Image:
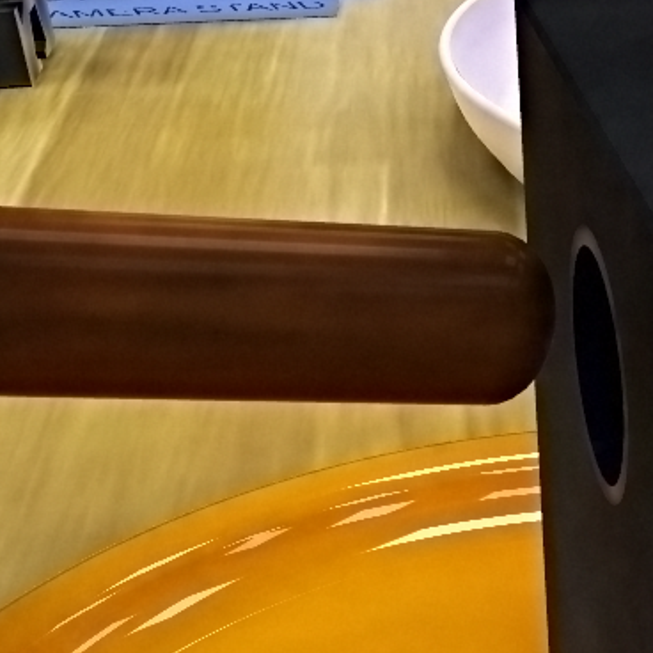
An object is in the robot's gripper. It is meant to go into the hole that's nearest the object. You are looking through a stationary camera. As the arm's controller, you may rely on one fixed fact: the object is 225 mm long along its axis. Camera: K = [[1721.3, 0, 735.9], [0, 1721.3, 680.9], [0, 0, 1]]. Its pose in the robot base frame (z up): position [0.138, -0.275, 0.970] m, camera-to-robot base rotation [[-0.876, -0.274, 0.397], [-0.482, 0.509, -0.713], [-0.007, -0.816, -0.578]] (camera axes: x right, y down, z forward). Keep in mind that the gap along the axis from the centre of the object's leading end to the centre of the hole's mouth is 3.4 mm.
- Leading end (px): (554, 321)
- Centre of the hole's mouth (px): (597, 368)
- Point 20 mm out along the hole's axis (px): (342, 405)
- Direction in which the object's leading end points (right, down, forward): [0.95, -0.02, 0.32]
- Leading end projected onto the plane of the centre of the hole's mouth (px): (597, 315)
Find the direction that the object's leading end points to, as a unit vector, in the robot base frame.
[-0.70, -0.69, -0.17]
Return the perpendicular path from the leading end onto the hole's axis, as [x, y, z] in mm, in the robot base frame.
[0.9, -0.8, -5.0]
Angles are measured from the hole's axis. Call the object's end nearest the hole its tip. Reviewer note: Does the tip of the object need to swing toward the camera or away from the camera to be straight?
The tip needs to swing 2° toward the camera.
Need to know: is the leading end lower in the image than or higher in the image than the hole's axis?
Higher
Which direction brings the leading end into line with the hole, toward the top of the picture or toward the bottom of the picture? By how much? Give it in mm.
4.0 mm down
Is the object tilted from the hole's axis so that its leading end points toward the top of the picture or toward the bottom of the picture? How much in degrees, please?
10° down
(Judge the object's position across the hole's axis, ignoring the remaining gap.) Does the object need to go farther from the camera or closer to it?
Farther from the camera, by 3.2 mm.
